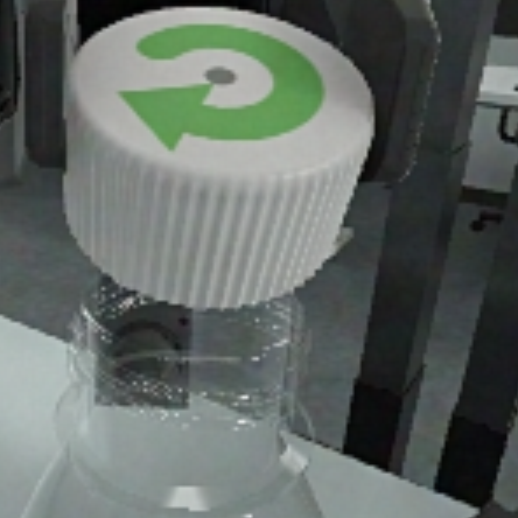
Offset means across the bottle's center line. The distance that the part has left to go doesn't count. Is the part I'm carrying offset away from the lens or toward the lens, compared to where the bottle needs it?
It's offset away from the lens.
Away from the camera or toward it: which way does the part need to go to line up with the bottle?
toward
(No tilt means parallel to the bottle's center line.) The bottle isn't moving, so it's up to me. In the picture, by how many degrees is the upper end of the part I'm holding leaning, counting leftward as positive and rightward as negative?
-3.7°
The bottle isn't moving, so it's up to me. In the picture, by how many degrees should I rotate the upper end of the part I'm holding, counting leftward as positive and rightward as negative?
3.7°
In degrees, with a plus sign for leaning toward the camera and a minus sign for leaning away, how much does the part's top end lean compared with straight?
+25.2°
